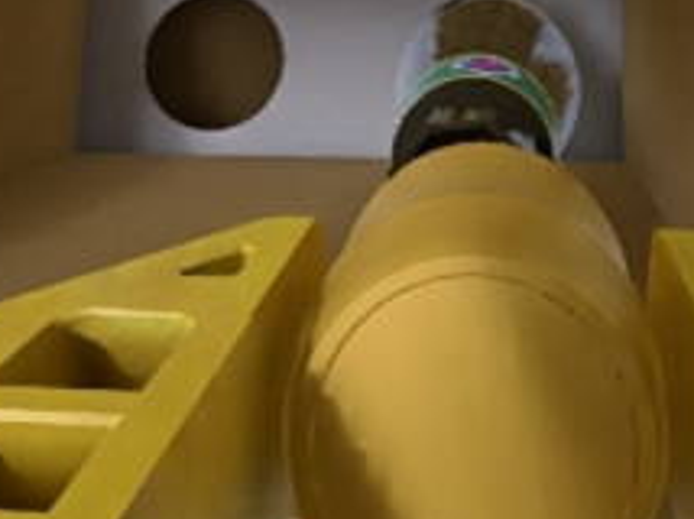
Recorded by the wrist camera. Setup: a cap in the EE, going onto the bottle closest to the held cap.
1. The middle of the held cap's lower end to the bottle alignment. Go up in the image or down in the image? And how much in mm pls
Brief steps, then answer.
Leading end at (483, 286), bottle at (464, 198)
Gap along the axis ≈ 48.0 mm
Pushed straight on, it lands at (492, 188)
Its miss has a component of 10.2 px up in the image
Scale that way ≈ 5.97 px/mm
Offset = 10.2 / 5.97 = 1.7 mm
=> 1.7 mm down
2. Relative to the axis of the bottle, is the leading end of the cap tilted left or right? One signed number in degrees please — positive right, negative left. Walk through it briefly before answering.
Leading end at (483, 286)
30 mm back along its center line: (474, 421)
If it were straight, that would be at (471, 413)
The difference has a component of 2.8 px right
At about 11.76 px/mm, that's 2.8 / 11.76 = 0.2 mm
Its back end leans asin(0.2 / 30) = 0° that way
=> 0
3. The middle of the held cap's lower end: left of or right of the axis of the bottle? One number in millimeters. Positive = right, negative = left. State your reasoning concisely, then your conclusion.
Leading end at (483, 286), bottle at (464, 198)
Gap along the axis ≈ 48.0 mm
Pushed straight on, it lands at (492, 188)
Its miss has a component of 28.2 px right
Scale that way ≈ 5.72 px/mm
Offset = 28.2 / 5.72 = 4.9 mm
=> 4.9
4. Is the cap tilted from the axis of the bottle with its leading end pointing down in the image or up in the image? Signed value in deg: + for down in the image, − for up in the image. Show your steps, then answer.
Leading end at (483, 286)
30 mm back along its center line: (474, 421)
If it were straight, that would be at (471, 413)
The difference has a component of 8.4 px down in the image
At about 12.67 px/mm, that's 8.4 / 12.67 = 0.7 mm
Its back end leans asin(0.7 / 30) = 1° that way, so its leading end points up in the image
=> -1
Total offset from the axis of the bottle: 5.2 mm
